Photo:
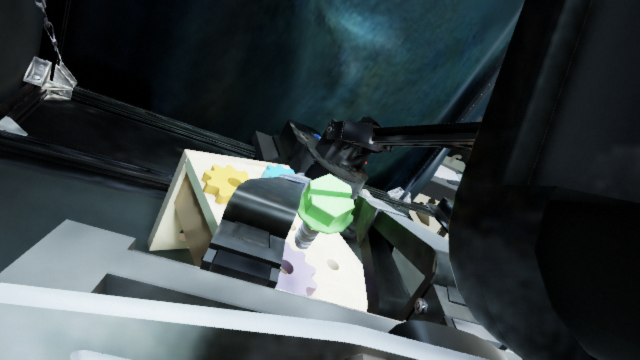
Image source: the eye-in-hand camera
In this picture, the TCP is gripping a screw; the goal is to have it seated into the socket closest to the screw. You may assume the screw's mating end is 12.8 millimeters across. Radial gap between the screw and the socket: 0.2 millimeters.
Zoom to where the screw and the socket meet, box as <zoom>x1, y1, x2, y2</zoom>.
<zoom>240, 170, 350, 280</zoom>
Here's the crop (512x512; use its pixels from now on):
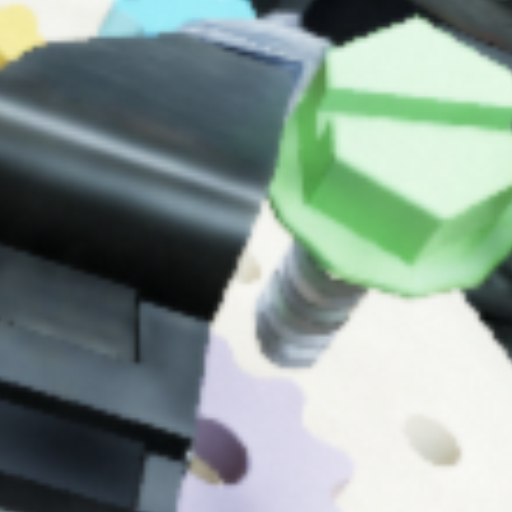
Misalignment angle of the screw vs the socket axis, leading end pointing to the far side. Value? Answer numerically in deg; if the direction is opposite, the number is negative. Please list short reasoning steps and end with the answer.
If it were straight, the screw would be seen about 55° from end-on
It's seen about 30° from end-on
Its rear end leans 55 - 30 = 25° to the near side, so its leading end points to the far side
So: +25
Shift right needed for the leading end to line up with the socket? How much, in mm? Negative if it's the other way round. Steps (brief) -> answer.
Leading end at (289, 335), socket at (210, 449)
Gap along the axis ≈ 25.5 mm
Pushed straight in, it lands at (211, 452)
Its miss has a component of 2.5 px right
Scale that way ≈ 6.58 px/mm
Offset = 2.5 / 6.58 = 0.4 mm
So: -0.4
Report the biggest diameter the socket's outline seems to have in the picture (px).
88
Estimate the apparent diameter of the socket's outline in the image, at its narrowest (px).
59
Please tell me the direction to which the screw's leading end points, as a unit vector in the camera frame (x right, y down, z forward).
[-0.32, 0.57, 0.75]
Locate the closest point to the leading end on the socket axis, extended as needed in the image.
(288, 332)
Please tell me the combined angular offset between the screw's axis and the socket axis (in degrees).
26
